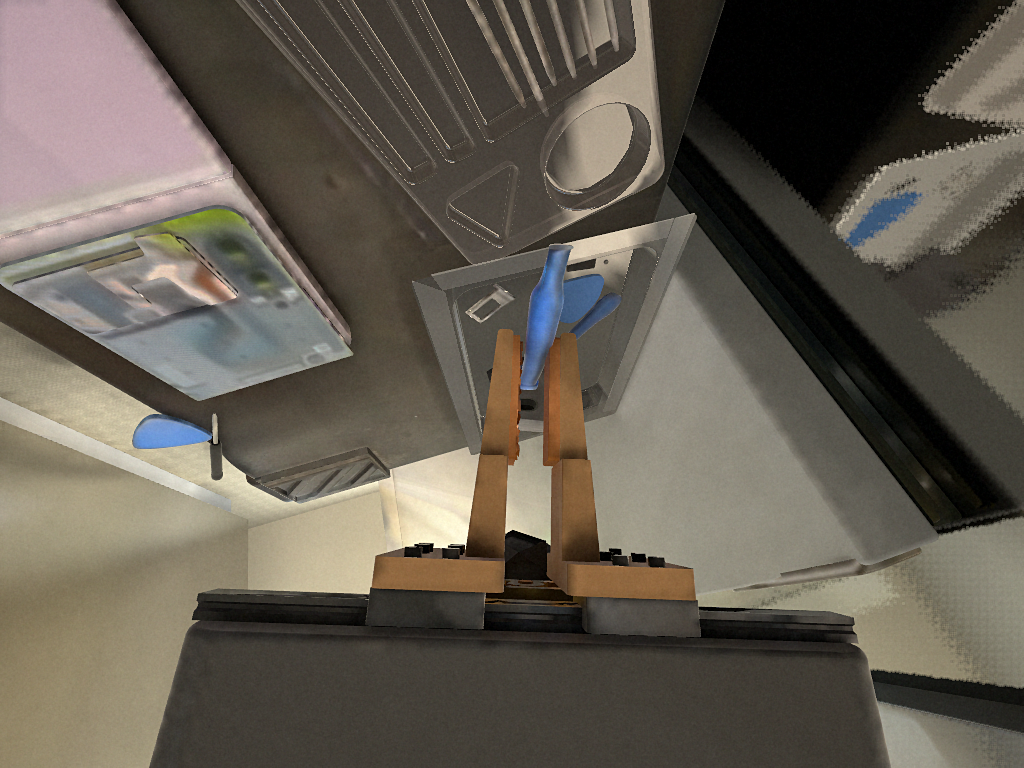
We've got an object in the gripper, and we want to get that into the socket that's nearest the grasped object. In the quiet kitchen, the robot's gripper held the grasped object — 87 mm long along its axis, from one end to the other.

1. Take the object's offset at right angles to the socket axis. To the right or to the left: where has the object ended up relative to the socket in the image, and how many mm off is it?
To the left, 2.4 mm

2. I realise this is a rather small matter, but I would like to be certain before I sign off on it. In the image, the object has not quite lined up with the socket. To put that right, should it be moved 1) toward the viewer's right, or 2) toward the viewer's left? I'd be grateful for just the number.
1

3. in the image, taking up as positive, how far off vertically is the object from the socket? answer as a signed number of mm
-4.1 mm
